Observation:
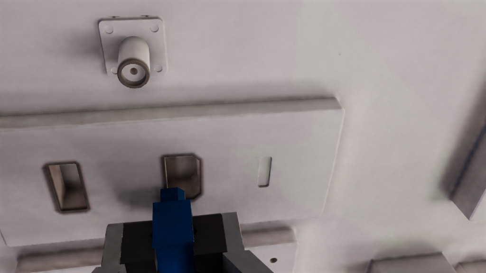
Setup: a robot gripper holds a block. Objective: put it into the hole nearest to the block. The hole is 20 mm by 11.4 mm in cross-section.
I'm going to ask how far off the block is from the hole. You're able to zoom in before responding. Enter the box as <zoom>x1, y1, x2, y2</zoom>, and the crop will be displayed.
<zoom>80, 113, 240, 273</zoom>
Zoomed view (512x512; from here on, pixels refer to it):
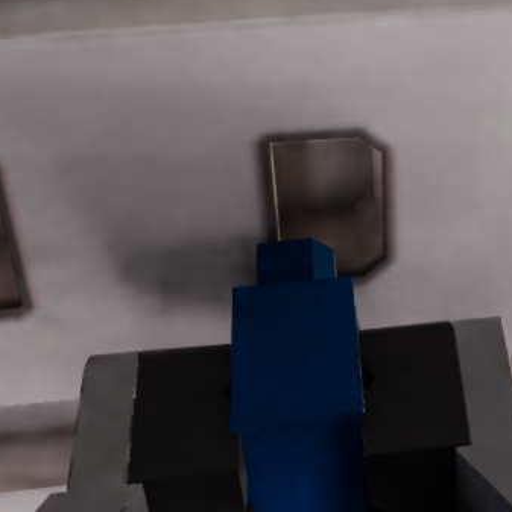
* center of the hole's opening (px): [330, 212]
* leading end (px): [302, 293]
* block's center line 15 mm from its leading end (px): [307, 401]
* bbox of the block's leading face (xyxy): [258, 237, 343, 349]
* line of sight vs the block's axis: 45 degrees
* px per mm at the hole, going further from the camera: 7.0
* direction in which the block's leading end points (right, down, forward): [-0.16, -0.59, 0.79]
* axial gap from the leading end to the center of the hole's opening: 2 mm
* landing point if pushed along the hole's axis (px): [302, 284]
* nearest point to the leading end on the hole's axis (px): [331, 221]
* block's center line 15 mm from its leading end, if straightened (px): [309, 400]
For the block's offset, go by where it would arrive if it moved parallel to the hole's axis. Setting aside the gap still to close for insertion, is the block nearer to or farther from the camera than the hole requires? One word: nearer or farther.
farther
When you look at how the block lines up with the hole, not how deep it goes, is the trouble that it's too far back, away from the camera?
Yes
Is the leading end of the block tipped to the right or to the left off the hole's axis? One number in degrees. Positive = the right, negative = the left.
1
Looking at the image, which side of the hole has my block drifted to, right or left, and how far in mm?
Left, 4 mm
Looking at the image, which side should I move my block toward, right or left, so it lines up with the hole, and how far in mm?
Right, 4 mm
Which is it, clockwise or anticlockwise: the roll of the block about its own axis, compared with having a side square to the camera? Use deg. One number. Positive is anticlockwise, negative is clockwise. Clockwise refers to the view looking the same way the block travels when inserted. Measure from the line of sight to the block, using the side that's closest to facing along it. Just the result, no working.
5
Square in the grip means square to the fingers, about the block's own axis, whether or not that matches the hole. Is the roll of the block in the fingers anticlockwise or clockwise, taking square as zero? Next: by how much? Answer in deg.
2 degrees anticlockwise
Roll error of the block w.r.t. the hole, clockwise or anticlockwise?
anticlockwise
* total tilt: 1 degree
